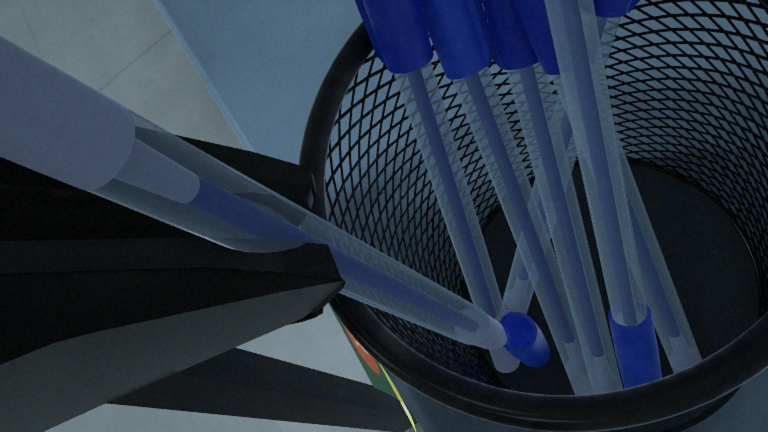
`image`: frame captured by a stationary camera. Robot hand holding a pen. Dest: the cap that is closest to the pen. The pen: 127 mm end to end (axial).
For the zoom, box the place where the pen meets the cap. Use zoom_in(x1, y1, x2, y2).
zoom_in(440, 290, 550, 400)
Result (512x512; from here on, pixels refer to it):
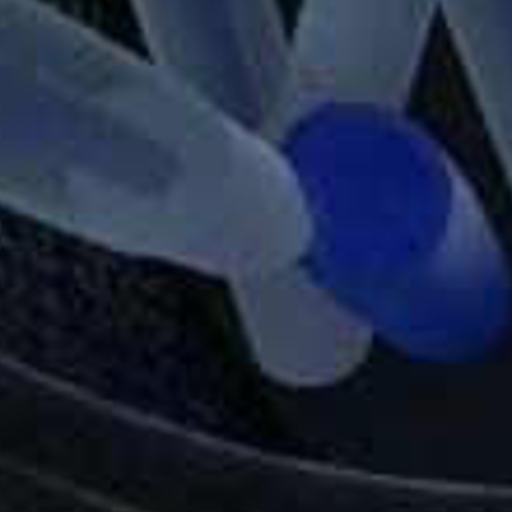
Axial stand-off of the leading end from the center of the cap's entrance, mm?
Hard to tell when looking along the axis: roughly 0 to 17 mm. A side view would help.
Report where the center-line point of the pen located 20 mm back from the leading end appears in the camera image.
(184, 183)
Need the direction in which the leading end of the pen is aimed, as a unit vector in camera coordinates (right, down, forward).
[0.44, 0.30, 0.85]
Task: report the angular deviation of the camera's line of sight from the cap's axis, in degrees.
12
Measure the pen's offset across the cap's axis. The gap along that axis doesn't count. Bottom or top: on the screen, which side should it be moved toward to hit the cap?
top
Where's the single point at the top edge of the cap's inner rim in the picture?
(351, 118)
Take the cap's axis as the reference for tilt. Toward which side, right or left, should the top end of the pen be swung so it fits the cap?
right
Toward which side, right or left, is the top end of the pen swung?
left
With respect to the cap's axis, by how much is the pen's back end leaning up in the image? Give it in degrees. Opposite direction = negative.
0
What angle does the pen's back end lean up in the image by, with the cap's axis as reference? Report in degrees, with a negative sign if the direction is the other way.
0
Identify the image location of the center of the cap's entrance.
(357, 193)
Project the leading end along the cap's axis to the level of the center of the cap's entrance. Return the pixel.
(324, 255)
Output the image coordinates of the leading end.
(314, 245)
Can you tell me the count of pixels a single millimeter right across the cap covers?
20.1
